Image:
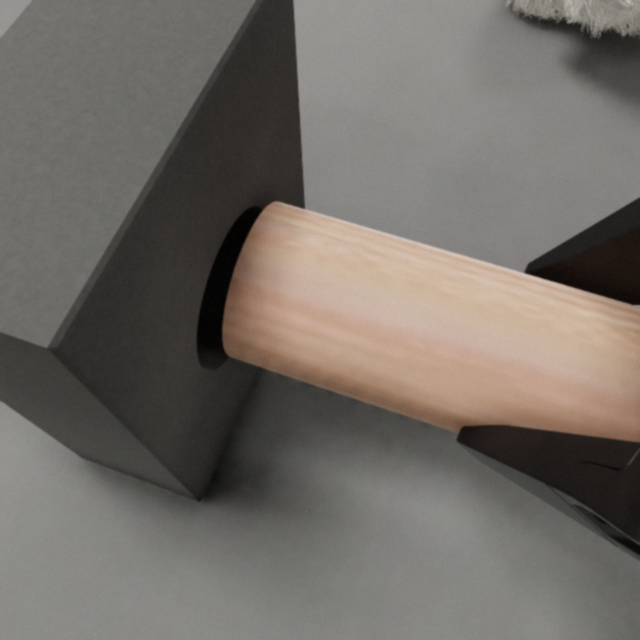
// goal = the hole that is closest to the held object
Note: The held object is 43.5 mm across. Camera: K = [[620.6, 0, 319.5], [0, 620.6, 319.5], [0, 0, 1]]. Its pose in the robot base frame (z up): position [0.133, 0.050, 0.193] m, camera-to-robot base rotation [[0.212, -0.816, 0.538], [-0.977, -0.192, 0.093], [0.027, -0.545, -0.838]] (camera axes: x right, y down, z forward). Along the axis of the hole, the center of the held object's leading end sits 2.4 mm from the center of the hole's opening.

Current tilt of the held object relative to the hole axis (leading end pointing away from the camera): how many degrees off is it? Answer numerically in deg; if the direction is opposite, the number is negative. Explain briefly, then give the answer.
If it were straight, the held object would be seen about 74° from end-on
It's seen about 75° from end-on
Its back end leans 75 - 74 = 1° away from the camera, so its leading end points toward the camera
So: -1
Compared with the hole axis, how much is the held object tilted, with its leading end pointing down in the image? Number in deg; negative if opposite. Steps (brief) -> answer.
Leading end at (255, 280)
50 mm back along its center line: (435, 336)
If it were straight, that would be at (435, 335)
The difference has a component of 1.2 px down in the image
At about 3.89 px/mm, that's 1.2 / 3.89 = 0.3 mm
Its back end leans asin(0.3 / 50) = 0° that way
So: 0
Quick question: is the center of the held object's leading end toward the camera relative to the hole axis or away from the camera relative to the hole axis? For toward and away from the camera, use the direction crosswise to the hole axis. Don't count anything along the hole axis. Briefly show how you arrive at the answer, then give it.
Leading end at (255, 280), hole at (235, 289)
Gap along the axis ≈ 2.4 mm
Pushed straight in, it lands at (247, 277)
Its miss has a component of 7.5 px away from the camera
Scale that way ≈ 1.12 px/mm
Offset = 7.5 / 1.12 = 6.7 mm
So: Away
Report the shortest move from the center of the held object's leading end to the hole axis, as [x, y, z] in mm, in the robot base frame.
[-7.0, 0.9, 3.4]
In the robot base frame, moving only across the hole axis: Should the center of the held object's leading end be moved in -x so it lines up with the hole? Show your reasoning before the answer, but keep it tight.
Move down in the image ≈ 4.0 mm, along [-0.83, 0.11, -0.54]
Move away from the camera ≈ -6.7 mm, along [0.54, -0.07, -0.84]
x: 4.0 × -0.83 + -6.7 × 0.54 = -6.9 mm
So: Yes
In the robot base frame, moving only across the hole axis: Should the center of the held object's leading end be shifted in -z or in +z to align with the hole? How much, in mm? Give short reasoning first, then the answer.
Move down in the image ≈ 4.0 mm, along [-0.83, 0.11, -0.54]
Move away from the camera ≈ -6.7 mm, along [0.54, -0.07, -0.84]
z: 4.0 × -0.54 + -6.7 × -0.84 = 3.5 mm
So: 3.5 mm +z
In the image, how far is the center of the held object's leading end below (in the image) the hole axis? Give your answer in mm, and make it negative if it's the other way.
-4.0
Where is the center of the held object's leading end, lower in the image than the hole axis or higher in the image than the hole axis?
Higher
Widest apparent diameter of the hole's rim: 172 px
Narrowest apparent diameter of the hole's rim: 52 px
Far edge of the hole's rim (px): (257, 295)
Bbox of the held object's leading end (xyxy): [221, 201, 284, 356]
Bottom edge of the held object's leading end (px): (231, 356)
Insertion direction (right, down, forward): [-0.94, -0.29, 0.16]
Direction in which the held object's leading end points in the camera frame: [-0.94, -0.30, 0.15]
